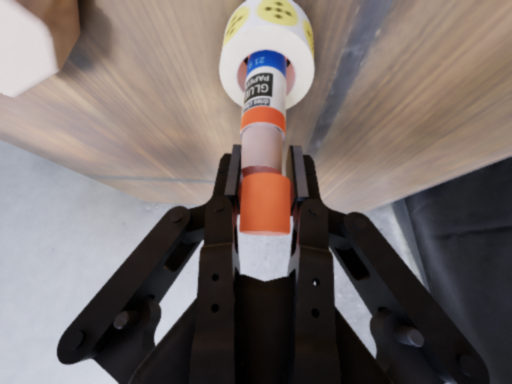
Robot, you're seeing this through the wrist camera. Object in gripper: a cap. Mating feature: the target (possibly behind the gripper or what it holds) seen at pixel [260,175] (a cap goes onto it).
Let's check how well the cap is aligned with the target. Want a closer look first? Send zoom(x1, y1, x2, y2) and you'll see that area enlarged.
zoom(220, 140, 340, 260)
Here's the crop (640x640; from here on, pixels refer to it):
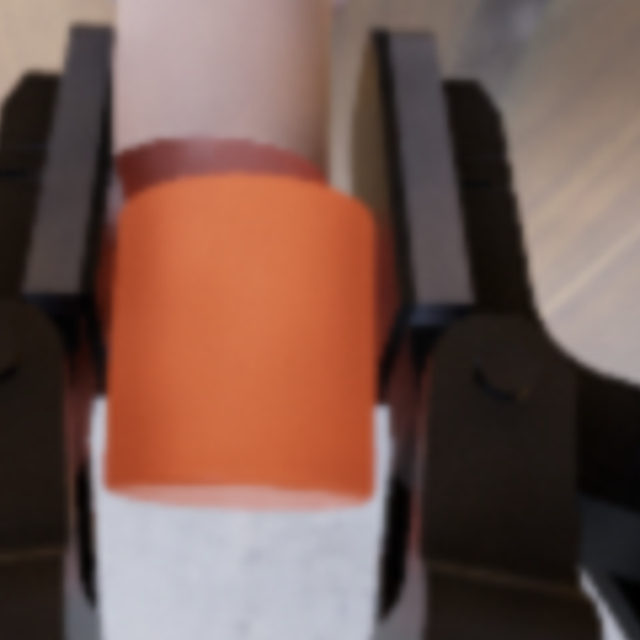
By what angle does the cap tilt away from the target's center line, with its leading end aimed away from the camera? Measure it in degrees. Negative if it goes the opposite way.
+0.1
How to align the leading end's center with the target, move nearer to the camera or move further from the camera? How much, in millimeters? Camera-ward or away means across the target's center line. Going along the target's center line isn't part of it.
2.8 mm nearer
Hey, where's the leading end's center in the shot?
(245, 225)
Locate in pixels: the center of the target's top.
(214, 187)
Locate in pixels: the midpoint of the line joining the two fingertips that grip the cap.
(248, 123)
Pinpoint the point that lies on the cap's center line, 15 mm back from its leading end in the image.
(241, 362)
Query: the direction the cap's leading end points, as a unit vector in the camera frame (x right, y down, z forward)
[0.04, -0.95, 0.31]
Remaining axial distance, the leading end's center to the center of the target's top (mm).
3.1 mm
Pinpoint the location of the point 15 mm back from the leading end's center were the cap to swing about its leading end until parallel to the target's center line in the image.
(238, 362)
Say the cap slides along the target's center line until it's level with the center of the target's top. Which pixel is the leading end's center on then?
(246, 198)
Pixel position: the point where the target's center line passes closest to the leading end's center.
(212, 214)
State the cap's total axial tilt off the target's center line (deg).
1.2
